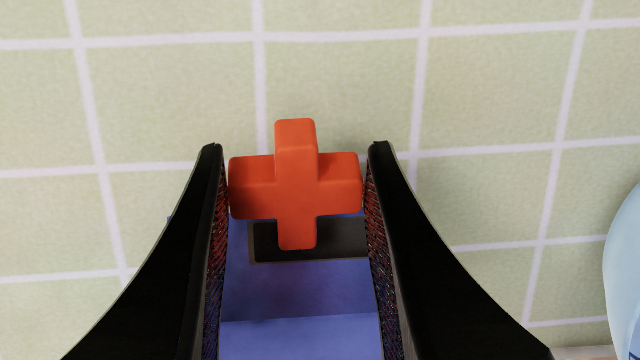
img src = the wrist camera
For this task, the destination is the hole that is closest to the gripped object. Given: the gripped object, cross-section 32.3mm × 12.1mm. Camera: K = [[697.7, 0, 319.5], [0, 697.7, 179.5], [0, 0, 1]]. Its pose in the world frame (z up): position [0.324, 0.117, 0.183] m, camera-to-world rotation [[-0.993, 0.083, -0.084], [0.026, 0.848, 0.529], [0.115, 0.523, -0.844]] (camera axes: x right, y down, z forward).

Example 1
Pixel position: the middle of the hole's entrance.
(317, 239)

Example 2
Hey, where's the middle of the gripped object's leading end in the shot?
(296, 234)

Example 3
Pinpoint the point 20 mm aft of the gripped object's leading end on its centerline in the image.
(296, 175)

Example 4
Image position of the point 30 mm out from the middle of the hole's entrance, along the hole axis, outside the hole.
(323, 159)

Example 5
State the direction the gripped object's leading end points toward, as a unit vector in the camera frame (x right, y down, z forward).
[-0.02, 0.77, 0.64]

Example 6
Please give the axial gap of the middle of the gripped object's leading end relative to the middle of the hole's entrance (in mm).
1

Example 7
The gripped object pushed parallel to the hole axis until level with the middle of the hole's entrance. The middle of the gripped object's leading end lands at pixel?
(296, 238)

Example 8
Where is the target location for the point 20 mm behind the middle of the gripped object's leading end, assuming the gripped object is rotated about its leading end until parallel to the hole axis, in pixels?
(298, 183)

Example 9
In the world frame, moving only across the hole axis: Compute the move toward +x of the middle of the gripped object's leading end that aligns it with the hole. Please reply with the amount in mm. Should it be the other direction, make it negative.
-5

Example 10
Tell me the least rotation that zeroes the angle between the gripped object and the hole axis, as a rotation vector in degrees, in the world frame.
[-8, 0, -1]

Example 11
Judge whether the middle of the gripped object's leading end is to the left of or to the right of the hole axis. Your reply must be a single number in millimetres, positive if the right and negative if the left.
-5

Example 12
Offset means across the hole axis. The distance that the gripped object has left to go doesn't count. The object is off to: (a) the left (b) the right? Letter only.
a

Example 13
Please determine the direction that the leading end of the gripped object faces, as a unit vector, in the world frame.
[0.03, 0.99, -0.14]

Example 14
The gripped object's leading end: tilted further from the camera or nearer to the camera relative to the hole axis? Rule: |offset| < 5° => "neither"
nearer

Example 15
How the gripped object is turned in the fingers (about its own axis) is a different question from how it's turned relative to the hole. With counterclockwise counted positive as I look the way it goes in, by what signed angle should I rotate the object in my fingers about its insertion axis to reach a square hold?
-2°

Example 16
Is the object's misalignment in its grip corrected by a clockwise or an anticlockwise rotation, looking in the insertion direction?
Clockwise

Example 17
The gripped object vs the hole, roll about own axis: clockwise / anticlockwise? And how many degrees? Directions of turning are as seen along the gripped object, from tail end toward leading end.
2° clockwise

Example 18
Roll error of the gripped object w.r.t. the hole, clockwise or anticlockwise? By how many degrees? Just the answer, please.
2° clockwise
